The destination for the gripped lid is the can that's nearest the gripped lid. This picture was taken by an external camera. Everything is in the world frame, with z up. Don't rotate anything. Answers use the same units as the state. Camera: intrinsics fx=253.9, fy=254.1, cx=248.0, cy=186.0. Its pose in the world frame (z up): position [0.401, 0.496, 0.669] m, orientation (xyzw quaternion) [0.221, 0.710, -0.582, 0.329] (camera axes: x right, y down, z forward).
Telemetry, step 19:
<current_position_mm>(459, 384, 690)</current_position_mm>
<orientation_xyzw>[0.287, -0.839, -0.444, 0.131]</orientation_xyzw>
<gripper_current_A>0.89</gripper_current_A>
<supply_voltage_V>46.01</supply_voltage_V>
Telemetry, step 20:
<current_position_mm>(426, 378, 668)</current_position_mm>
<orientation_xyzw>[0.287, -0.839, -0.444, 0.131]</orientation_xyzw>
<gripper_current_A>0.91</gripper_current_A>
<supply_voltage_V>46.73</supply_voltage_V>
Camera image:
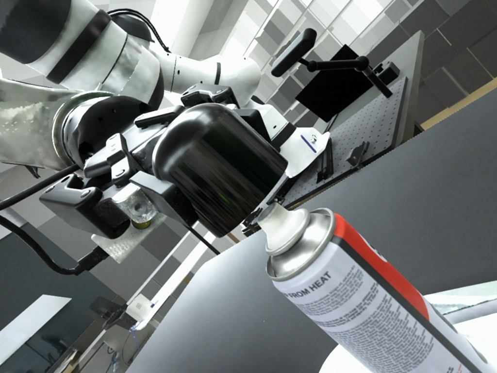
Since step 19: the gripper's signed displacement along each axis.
(-33, -6, -22)
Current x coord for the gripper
426 mm
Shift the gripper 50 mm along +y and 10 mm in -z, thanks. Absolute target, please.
(426, 428, 658)
